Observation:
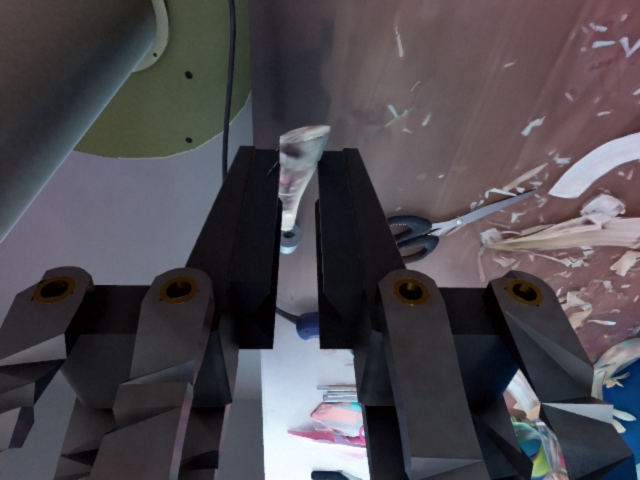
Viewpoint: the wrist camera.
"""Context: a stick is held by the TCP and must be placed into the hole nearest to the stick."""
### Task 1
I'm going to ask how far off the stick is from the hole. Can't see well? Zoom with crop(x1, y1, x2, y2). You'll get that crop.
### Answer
crop(230, 160, 330, 260)
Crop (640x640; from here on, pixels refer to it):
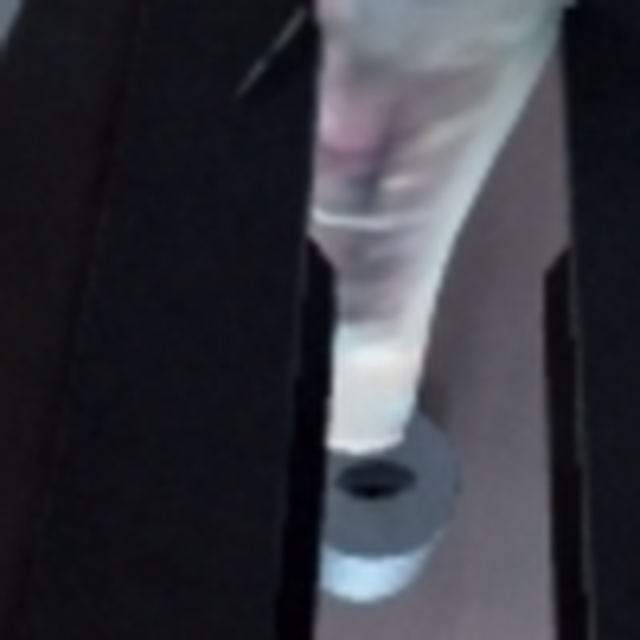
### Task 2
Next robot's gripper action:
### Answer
Swing the stick's back end 4° toward the top of the picture, pivoting on its leading end. Shift the stick 2 mm to the right and 3 mm toward the bottom of the picture. Then slide it straight in.
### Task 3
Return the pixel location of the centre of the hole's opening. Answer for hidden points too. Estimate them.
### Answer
(375, 480)
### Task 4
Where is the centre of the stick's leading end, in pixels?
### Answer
(363, 436)
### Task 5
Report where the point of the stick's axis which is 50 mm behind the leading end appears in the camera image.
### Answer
(373, 390)
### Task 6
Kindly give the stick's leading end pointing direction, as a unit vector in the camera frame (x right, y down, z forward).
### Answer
[-0.10, 0.06, 0.99]
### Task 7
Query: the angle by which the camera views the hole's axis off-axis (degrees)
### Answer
9°
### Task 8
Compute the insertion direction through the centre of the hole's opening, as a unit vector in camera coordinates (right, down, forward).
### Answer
[-0.12, 0.13, 0.98]
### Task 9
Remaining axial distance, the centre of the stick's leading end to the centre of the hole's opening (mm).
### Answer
Hard to tell when looking along the axis: about 0 to 21 mm. A side view would settle it.
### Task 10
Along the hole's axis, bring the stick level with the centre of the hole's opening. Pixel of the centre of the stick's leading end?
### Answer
(358, 457)
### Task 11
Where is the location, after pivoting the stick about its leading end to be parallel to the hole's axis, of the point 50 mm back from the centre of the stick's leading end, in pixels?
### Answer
(380, 355)
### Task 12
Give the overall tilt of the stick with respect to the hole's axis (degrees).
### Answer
4°
